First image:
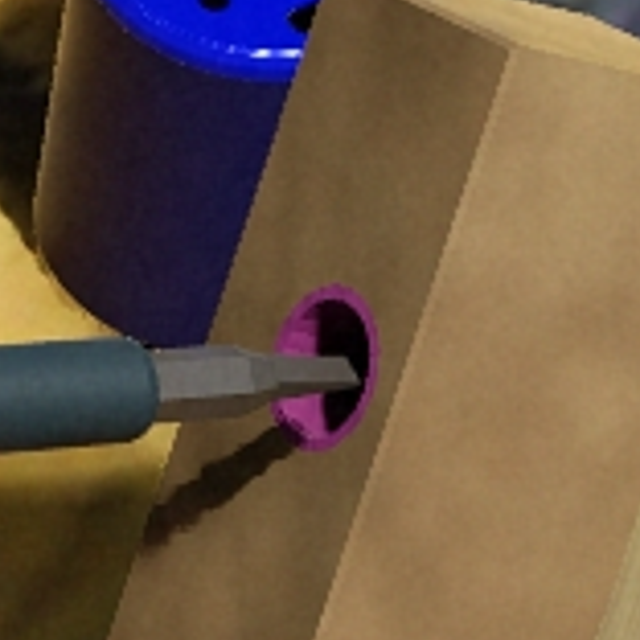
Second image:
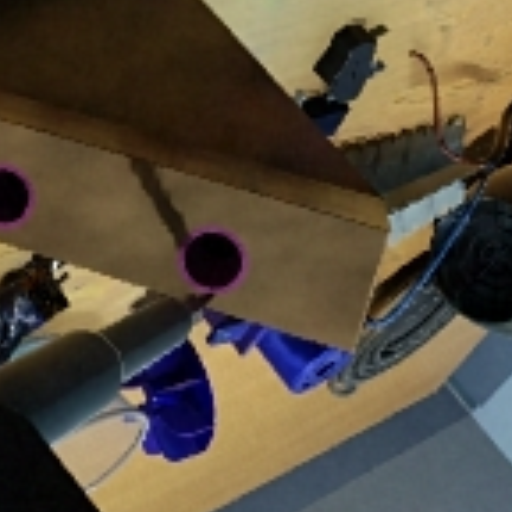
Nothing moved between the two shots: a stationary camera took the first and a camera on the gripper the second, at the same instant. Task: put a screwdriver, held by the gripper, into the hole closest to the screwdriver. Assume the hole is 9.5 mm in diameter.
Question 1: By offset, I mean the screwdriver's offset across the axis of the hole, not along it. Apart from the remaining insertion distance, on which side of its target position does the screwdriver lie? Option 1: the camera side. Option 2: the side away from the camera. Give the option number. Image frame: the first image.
1
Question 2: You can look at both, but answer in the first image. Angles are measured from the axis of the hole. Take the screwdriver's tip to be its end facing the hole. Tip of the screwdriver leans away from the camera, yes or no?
No
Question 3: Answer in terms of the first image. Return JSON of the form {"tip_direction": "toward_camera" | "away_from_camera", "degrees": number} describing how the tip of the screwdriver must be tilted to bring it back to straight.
{"tip_direction": "away_from_camera", "degrees": 4.2}
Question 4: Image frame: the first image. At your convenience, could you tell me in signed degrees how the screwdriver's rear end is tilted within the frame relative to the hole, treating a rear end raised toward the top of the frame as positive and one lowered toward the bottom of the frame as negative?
-13.6°
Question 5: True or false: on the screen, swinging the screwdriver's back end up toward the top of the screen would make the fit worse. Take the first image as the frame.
False
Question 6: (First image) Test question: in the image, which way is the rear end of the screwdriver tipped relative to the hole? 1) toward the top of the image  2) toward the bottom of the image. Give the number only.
2
